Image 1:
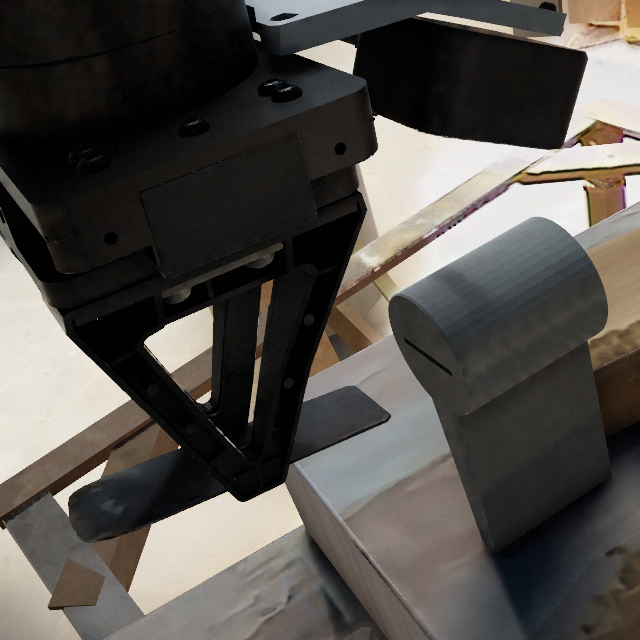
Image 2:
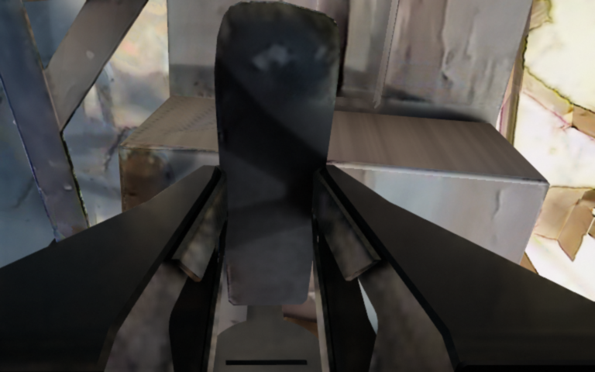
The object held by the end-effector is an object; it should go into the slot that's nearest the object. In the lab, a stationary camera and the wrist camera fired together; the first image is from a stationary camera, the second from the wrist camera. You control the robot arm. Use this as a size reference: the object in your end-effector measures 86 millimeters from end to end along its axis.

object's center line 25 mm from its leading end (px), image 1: [291, 433]
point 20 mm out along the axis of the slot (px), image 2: [267, 310]
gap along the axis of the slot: 19.3 mm
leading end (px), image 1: [373, 400]
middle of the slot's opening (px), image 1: [427, 356]
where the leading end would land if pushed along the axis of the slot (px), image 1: [430, 366]
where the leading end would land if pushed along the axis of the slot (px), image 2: [266, 353]
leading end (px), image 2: [267, 304]
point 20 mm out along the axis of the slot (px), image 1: [367, 391]
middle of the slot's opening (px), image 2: [266, 362]
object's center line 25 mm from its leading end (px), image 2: [269, 241]
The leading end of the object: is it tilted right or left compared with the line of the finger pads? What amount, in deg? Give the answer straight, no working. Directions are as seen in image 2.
0 deg
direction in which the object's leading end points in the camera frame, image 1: [0.88, -0.32, 0.34]
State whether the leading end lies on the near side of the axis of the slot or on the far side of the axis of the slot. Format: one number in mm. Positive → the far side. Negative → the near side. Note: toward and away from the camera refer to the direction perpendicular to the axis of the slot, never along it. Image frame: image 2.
3.6
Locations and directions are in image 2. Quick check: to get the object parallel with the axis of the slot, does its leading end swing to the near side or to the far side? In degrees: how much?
near side, 10 deg
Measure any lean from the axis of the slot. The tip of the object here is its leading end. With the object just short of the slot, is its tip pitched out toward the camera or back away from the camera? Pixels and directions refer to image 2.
Back away from the camera
